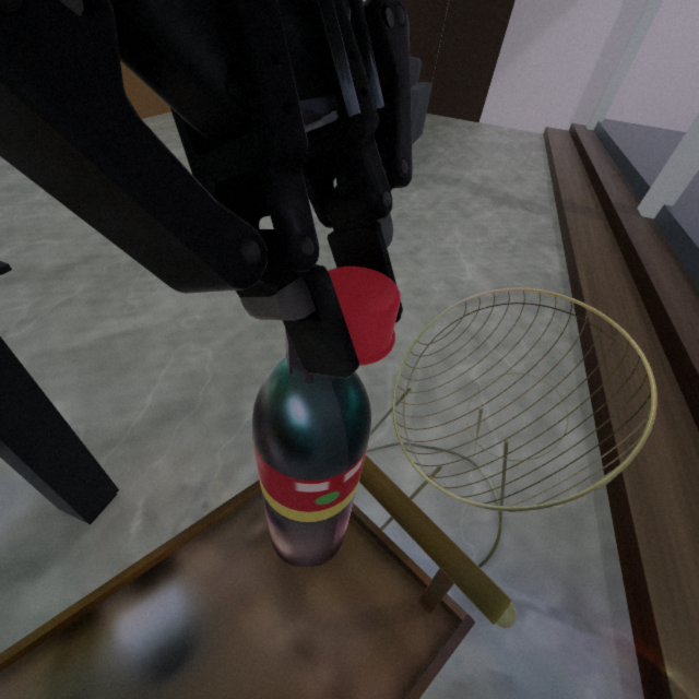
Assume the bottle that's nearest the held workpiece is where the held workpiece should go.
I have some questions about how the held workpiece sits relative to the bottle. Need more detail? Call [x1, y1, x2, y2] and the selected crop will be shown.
[240, 260, 450, 470]
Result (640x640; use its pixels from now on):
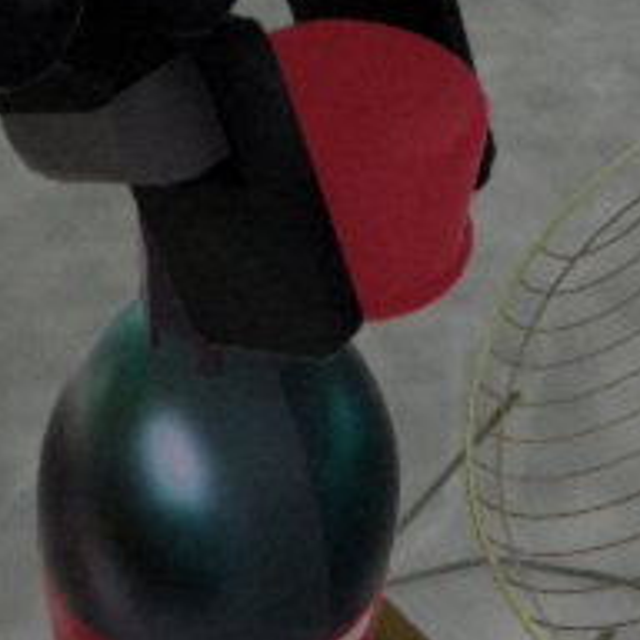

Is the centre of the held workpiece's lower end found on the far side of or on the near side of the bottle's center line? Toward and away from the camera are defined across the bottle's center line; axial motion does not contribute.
near side

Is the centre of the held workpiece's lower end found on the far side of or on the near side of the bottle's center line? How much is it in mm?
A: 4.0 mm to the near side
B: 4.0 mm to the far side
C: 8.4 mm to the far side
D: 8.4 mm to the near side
D

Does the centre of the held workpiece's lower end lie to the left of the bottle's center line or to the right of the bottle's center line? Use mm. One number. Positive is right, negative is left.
13.7

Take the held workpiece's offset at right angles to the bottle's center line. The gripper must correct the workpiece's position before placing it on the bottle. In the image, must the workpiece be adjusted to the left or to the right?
To the left

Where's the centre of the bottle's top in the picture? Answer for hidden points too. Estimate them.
(232, 220)

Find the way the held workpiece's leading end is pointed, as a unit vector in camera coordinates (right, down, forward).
[-0.09, 0.71, 0.70]

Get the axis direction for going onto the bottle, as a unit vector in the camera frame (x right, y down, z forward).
[-0.09, 0.72, 0.69]

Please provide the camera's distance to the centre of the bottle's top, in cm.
14.7 cm

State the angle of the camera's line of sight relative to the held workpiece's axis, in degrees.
48

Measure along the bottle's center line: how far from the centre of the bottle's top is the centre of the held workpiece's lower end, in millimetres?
7.6 mm

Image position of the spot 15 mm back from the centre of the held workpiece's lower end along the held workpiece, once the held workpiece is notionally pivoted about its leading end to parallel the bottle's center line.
(352, 129)

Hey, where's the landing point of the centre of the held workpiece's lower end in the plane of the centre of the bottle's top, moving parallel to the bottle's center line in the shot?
(333, 271)
